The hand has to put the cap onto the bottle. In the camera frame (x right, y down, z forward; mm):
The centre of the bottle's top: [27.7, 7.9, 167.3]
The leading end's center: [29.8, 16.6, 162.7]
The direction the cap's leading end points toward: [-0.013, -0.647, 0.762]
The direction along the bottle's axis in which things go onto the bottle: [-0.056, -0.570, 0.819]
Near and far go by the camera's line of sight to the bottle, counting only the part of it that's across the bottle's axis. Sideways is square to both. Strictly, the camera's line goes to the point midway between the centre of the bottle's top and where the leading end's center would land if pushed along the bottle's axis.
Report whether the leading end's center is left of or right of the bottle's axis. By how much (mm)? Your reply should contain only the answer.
0.0 mm

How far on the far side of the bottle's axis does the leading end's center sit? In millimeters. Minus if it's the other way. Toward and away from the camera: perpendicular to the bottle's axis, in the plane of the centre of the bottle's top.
+4.7

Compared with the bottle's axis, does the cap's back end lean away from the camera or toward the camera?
Away

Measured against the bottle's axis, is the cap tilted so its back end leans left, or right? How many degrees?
4° left
